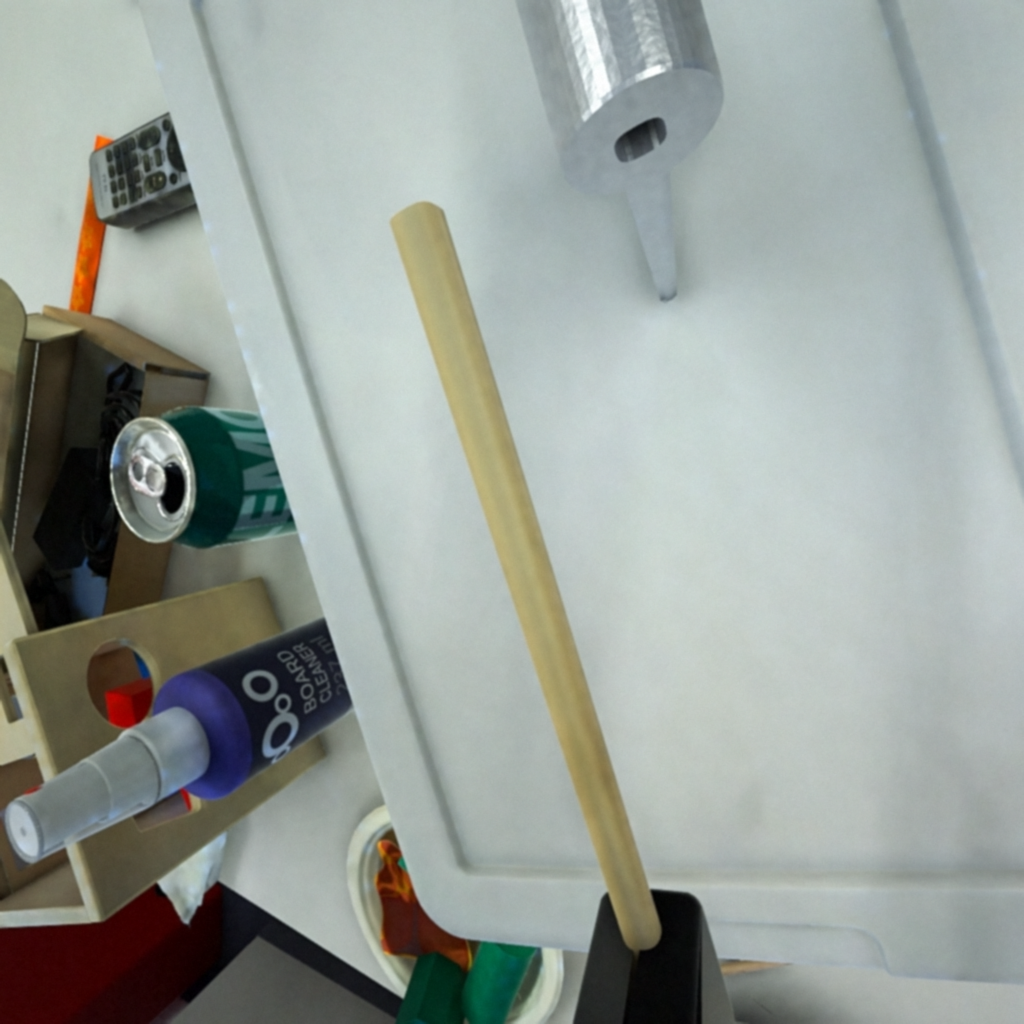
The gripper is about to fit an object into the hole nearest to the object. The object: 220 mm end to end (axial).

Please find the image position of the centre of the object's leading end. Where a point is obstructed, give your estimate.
[416, 214]
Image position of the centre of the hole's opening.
[640, 141]
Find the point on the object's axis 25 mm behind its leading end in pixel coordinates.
[489, 448]
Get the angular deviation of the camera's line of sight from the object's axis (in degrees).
67
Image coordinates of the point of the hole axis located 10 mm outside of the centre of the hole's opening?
[662, 222]
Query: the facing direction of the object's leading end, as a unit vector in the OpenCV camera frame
[-0.30, -0.94, -0.15]
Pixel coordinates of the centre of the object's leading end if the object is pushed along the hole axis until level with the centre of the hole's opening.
[400, 158]
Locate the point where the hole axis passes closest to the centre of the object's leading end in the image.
[653, 190]
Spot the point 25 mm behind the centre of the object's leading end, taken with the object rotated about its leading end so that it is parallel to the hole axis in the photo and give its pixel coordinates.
[479, 448]
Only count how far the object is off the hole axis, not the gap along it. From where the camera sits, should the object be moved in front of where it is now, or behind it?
behind
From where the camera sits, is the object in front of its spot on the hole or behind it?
in front
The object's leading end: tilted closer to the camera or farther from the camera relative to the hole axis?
Closer
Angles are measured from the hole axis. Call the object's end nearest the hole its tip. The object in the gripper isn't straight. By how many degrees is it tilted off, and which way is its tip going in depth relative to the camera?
9°, tip toward the camera
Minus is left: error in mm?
-25.3 mm
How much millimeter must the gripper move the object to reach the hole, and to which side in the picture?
25.3 mm to the right
